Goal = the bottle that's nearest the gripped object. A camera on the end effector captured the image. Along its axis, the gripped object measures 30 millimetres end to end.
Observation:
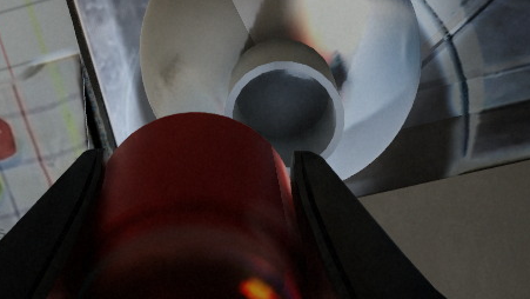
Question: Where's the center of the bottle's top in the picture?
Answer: (284, 119)

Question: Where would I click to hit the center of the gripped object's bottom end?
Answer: (195, 195)

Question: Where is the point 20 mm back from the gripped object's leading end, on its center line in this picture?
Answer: (192, 294)

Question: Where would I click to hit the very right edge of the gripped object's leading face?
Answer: (290, 198)

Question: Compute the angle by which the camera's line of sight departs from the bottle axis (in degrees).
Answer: 22 degrees

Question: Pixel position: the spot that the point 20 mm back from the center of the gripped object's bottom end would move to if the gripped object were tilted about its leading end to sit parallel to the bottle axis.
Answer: (178, 280)

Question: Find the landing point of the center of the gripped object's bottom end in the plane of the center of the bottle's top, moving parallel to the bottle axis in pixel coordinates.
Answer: (210, 123)

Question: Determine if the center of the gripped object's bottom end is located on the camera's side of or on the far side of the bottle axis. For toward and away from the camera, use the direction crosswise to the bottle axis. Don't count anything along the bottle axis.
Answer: far side

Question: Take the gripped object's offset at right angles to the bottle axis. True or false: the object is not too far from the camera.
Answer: False

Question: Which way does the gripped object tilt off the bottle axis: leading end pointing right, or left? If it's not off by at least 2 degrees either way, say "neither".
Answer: left

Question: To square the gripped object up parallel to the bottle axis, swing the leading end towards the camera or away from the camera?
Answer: away

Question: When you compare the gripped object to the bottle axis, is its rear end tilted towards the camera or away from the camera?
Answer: away
